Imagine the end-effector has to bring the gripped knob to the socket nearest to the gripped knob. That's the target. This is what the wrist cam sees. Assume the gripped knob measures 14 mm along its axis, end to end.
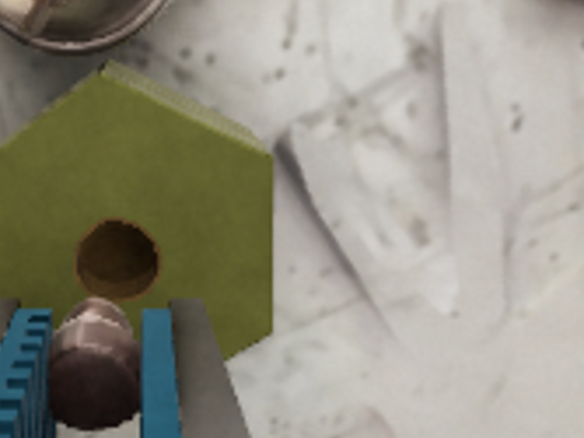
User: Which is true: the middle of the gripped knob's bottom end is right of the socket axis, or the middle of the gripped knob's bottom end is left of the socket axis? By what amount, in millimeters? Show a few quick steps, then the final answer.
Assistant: Leading end at (97, 323), socket at (116, 261)
Gap along the axis ≈ 29.9 mm
Pushed straight in, it lands at (107, 250)
Its miss has a component of 10.4 px left
Scale that way ≈ 6.41 px/mm
Offset = 10.4 / 6.41 = 1.6 mm
=> left, 1.6 mm
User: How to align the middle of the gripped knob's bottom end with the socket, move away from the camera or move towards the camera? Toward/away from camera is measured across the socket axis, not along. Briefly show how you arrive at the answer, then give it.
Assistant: Leading end at (97, 323), socket at (116, 261)
Gap along the axis ≈ 29.9 mm
Pushed straight in, it lands at (107, 250)
Its miss has a component of 9.8 px towards the camera
Scale that way ≈ 6.18 px/mm
Offset = 9.8 / 6.18 = 1.6 mm
=> away
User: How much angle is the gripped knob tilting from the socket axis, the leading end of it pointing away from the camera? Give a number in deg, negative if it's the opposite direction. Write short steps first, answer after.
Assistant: Leading end at (97, 323)
10 mm back along its center line: (92, 370)
If it were straight, that would be at (92, 357)
The difference has a component of 12.5 px away from the camera
At about 8.32 px/mm, that's 12.5 / 8.32 = 1.5 mm
Its tail end leans asin(1.5 / 10) = 9° that way, so its leading end points towards the camera
=> -9
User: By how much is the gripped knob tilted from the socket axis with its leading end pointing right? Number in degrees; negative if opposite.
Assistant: -1
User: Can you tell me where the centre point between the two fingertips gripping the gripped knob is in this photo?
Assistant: (94, 371)
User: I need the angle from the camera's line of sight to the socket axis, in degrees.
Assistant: 18°
